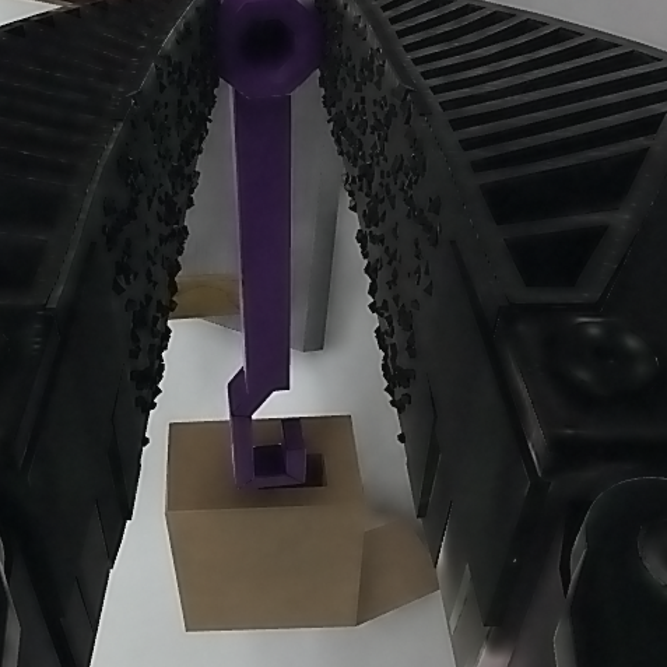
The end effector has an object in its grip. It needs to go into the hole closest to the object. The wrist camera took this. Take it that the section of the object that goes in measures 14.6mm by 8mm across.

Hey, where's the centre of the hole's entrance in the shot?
(290, 470)
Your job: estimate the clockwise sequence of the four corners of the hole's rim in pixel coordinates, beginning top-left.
(255, 456), (323, 453), (327, 486), (257, 489)
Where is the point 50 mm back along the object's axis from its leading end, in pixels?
(264, 301)
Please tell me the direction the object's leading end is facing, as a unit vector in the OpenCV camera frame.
[0.07, 0.75, 0.66]
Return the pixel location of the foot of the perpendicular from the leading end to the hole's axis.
(290, 432)
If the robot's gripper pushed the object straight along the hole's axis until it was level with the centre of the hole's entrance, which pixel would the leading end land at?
(269, 509)
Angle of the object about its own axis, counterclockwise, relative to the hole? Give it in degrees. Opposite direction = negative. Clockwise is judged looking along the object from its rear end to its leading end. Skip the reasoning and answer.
4.1
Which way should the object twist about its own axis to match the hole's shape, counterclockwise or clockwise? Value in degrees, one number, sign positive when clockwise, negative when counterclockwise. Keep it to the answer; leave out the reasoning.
4.1
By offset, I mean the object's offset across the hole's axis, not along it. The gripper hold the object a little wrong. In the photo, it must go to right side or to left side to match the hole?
Right side
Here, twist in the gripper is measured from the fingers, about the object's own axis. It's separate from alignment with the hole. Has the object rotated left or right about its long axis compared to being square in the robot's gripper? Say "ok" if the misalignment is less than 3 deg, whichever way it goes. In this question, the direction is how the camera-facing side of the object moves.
Right
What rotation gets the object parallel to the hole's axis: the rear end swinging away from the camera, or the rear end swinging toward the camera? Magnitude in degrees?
Away, 1.5 deg
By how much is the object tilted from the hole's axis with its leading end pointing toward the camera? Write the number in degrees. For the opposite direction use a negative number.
-1.5
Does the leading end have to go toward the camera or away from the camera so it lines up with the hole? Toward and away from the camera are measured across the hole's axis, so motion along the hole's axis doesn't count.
Away
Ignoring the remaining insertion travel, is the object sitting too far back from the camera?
No.
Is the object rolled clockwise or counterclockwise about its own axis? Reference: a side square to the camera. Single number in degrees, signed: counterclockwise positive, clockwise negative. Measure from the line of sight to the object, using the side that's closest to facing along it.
6.2
